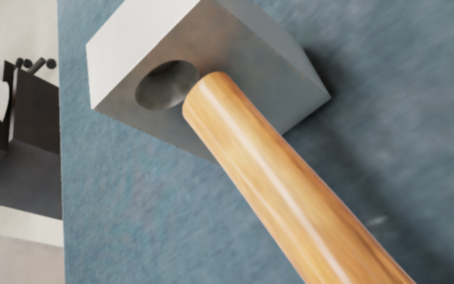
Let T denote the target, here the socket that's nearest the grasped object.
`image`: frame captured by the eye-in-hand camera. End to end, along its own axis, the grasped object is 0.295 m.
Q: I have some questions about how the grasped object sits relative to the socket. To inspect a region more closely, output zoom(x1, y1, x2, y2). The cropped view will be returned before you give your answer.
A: zoom(90, 4, 370, 284)
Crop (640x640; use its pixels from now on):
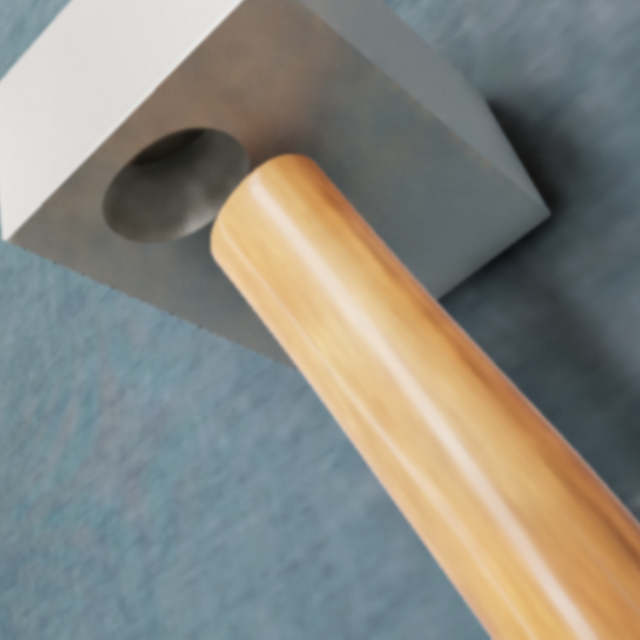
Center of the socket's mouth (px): (176, 188)
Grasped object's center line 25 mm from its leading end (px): (322, 279)
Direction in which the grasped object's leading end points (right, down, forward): [-0.48, -0.59, 0.65]
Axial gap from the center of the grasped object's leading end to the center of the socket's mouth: 10.0 mm
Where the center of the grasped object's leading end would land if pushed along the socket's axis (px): (252, 176)

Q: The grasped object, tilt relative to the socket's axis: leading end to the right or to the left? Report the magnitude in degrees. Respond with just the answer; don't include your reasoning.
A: 15 degrees left

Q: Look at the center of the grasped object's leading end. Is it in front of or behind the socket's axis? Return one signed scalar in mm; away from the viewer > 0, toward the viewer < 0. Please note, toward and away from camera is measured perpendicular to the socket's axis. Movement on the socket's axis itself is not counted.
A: +2.4

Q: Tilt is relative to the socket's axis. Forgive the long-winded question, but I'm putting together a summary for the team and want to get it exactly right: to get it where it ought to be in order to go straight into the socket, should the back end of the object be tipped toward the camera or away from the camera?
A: Away

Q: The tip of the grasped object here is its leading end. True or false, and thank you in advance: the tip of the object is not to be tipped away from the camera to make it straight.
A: True
